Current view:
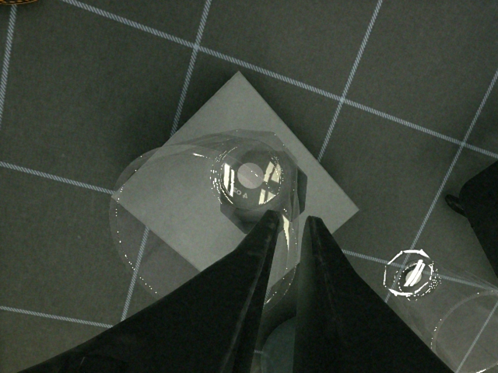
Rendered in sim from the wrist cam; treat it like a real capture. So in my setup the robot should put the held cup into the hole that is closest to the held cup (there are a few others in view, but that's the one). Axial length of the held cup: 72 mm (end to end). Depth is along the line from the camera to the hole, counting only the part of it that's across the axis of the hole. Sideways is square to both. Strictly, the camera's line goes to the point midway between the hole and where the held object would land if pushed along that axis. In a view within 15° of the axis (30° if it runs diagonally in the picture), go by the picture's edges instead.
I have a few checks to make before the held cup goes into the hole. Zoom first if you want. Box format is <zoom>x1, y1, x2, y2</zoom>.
<zoom>150, 0, 460, 310</zoom>
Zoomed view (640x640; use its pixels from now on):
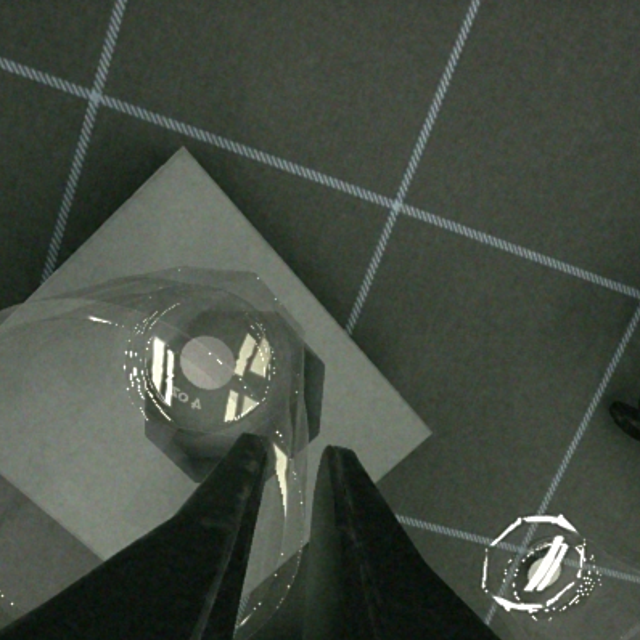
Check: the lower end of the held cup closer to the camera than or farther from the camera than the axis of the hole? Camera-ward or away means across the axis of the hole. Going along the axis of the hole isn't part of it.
Closer
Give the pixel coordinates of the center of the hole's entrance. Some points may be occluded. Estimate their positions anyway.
(235, 400)
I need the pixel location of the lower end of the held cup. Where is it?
(214, 354)
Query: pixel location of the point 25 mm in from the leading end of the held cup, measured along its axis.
(185, 390)
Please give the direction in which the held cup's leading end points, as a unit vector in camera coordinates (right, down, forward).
[0.27, -0.36, 0.89]
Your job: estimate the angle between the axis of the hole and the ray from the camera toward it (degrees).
20
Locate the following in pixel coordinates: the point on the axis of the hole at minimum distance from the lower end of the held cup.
(245, 417)
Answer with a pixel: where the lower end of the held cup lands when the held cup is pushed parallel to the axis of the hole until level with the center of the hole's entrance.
(206, 341)
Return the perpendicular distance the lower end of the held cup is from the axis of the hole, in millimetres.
19.1
